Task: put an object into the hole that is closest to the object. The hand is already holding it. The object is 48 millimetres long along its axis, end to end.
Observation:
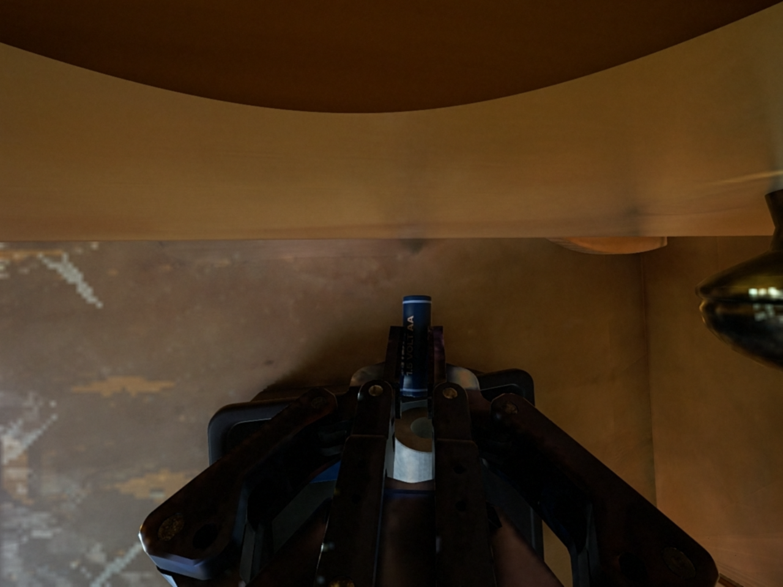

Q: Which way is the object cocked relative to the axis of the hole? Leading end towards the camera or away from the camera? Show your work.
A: If it were straight, the object would be seen about 57° from end-on
It's seen about 78° from end-on
Its rear end leans 78 - 57 = 21° away from the camera, so its leading end points towards the camera
Final answer: towards
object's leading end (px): (415, 396)
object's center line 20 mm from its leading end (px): (415, 354)
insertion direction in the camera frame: [0.01, 0.96, 0.27]
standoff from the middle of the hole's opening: 17.2 mm
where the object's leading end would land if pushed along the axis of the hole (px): (414, 426)
